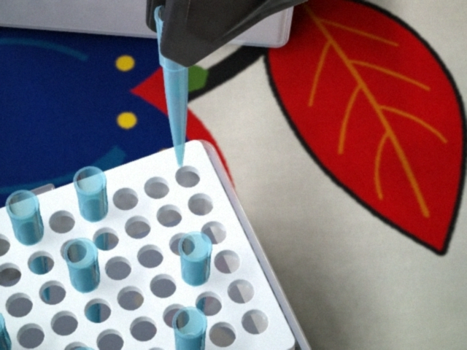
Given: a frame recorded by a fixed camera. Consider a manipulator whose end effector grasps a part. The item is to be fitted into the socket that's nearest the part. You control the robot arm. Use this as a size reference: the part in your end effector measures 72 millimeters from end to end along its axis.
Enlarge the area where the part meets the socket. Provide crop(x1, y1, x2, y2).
crop(140, 100, 240, 200)
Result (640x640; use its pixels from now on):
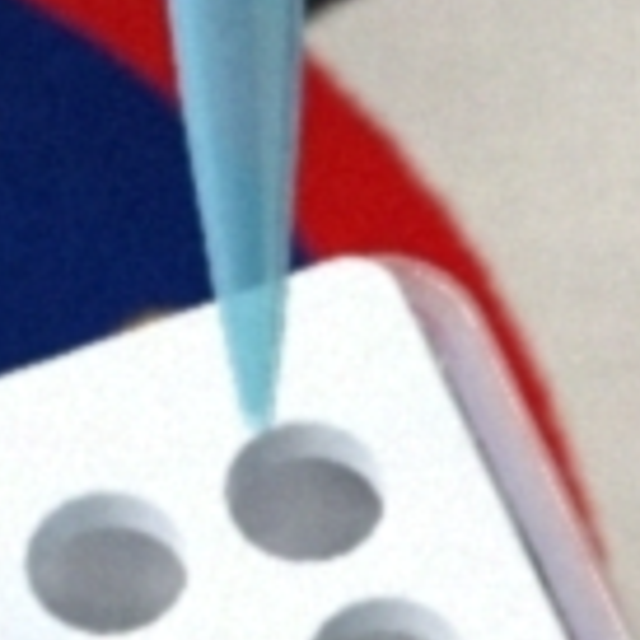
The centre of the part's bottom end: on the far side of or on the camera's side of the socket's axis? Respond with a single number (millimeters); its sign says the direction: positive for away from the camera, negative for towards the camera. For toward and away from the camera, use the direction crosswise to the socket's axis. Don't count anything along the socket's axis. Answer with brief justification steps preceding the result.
Lower end at [258, 421], socket at [307, 490]
Gap along the axis ≈ 4.9 mm
Pushed straight in, it lands at [258, 468]
Its miss has a component of 22.6 px away from the camera
Scale that way ≈ 17.88 px/mm
Offset = 22.6 / 17.88 = 1.3 mm
Answer: 1.3
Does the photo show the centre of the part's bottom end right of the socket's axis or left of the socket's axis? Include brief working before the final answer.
Lower end at [258, 421], socket at [307, 490]
Gap along the axis ≈ 4.9 mm
Pushed straight in, it lands at [258, 468]
Its miss has a component of 48.2 px left
Scale that way ≈ 20.33 px/mm
Offset = 48.2 / 20.33 = 2.4 mm
Answer: Left
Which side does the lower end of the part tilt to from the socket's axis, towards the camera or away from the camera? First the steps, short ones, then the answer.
If it were straight, the part would be seen about 29° from end-on
It's seen about 34° from end-on
Its upper end leans 34 - 29 = 5° away from the camera, so its lower end points towards the camera
Answer: Towards
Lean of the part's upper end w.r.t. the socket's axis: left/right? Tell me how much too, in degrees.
Left, 1 deg
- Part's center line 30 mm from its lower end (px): [239, 49]
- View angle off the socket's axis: 28 deg
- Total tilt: 6 deg
